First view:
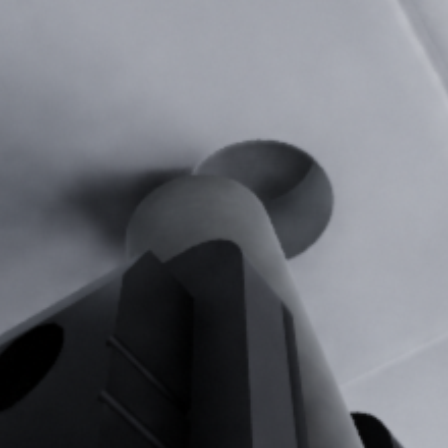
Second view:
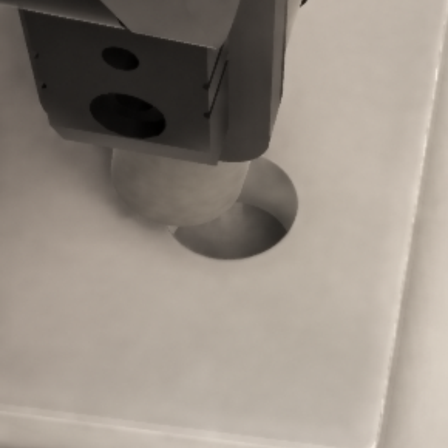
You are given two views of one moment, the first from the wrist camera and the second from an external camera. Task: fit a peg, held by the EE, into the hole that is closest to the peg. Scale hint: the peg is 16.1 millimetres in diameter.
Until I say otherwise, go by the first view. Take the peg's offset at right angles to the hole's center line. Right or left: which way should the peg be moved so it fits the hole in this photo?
right

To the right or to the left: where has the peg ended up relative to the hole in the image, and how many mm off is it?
To the left, 6.9 mm

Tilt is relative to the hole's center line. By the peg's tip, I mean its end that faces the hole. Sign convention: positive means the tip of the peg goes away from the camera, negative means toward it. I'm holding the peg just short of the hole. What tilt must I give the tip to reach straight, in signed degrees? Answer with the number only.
-5

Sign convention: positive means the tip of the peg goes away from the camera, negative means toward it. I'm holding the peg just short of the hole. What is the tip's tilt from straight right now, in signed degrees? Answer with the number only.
5

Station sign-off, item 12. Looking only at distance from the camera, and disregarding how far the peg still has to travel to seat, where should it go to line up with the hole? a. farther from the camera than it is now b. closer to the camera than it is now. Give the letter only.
b

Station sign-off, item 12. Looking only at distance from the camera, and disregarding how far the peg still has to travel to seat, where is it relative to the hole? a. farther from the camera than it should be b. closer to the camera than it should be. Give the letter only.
a

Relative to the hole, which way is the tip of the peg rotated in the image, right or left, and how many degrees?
Left, 7 degrees

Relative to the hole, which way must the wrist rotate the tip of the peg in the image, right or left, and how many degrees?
Right, 7 degrees

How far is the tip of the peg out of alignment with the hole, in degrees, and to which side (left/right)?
7 degrees, left
